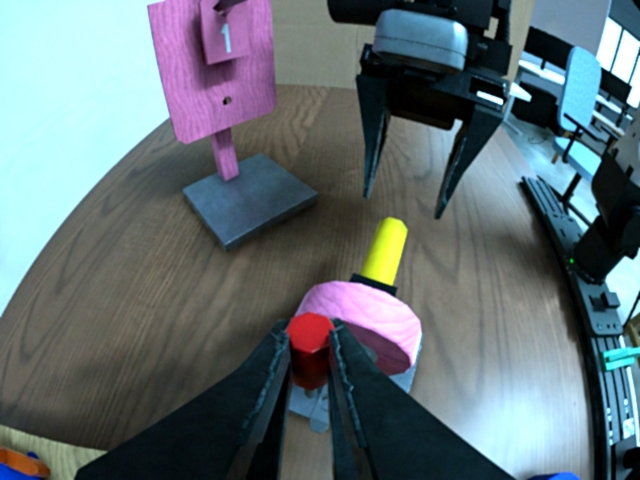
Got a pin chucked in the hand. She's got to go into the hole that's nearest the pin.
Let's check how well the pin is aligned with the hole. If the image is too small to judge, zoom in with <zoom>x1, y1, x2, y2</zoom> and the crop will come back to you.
<zoom>270, 350, 370, 450</zoom>
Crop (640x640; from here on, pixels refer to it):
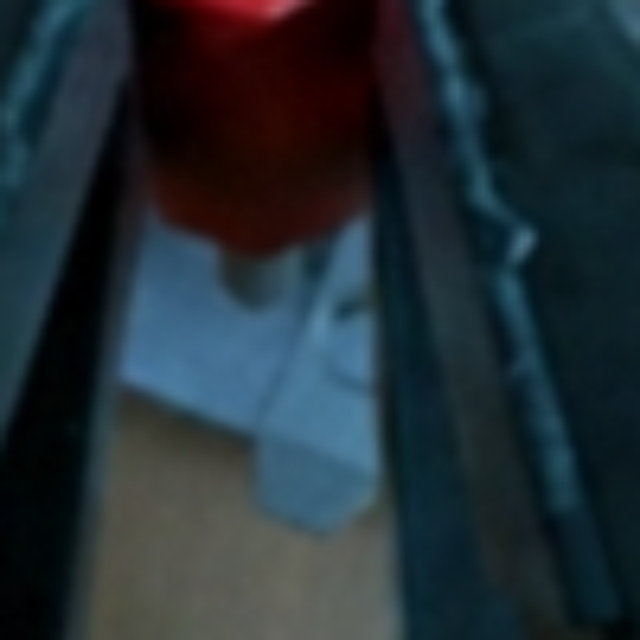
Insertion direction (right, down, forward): [-0.02, 0.67, 0.75]
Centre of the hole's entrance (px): (372, 336)
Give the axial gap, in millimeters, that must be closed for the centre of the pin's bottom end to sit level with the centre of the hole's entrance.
Unclear from nearly end-on: roughly 0 to 12 mm. A side view would settle it.
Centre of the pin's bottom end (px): (257, 300)
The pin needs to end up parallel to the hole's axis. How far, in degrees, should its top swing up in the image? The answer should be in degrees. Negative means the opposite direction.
-11
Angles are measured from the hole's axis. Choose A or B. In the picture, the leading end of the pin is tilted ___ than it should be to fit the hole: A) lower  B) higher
A
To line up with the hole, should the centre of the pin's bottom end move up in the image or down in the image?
Down
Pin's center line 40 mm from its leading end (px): (259, 46)
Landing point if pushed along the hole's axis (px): (258, 316)
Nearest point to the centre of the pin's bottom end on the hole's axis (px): (377, 320)
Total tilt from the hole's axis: 11°
